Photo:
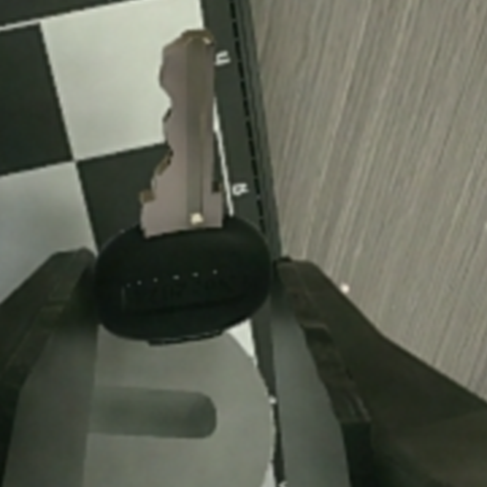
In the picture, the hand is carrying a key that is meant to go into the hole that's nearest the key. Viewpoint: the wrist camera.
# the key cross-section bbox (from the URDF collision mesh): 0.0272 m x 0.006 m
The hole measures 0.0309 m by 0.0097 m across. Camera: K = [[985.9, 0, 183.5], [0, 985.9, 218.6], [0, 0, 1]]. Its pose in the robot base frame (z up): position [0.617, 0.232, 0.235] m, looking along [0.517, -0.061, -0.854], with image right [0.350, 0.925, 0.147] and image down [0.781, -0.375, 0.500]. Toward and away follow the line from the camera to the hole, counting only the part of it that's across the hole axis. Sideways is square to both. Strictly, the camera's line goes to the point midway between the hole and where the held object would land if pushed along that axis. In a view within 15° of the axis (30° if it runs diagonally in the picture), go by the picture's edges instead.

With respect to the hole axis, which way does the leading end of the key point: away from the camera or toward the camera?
Away
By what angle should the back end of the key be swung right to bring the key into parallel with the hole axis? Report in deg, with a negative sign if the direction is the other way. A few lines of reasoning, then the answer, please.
Leading end at (182, 329)
50 mm back along its center line: (182, 120)
If it were straight, that would be at (275, 124)
The difference has a component of 85.9 px left
At about 8.32 px/mm, that's 85.9 / 8.32 = 10.3 mm
Its back end leans asin(10.3 / 50) = 12° that way, so its leading end points right
Answer: 12
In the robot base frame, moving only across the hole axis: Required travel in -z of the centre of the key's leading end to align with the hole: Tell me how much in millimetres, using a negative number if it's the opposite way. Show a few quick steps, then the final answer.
Move right ≈ -1.6 mm, along [0.62, 0.69, 0.37]
Move away from the camera ≈ -0.9 mm, along [-0.11, 0.54, -0.83]
z: -1.6 × 0.37 + -0.9 × -0.83 = 0.2 mm
Answer: -0.2
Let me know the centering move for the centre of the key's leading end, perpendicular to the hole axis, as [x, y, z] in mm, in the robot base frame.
[-0.9, -1.6, 0.2]
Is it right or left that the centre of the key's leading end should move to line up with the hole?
Left
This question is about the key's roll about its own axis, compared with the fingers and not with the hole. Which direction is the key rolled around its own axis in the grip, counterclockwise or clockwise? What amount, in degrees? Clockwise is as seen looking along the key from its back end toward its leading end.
Counterclockwise, 9°
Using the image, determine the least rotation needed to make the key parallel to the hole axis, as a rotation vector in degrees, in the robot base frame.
[-4, 3, -12]
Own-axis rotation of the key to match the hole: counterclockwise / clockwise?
Clockwise
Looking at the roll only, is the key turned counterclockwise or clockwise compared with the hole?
Counterclockwise
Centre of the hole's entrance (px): (135, 411)
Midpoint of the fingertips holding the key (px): (182, 246)
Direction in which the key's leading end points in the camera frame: [0.00, 0.59, 0.81]
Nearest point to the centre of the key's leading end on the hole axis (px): (171, 329)
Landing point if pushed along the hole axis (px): (145, 410)
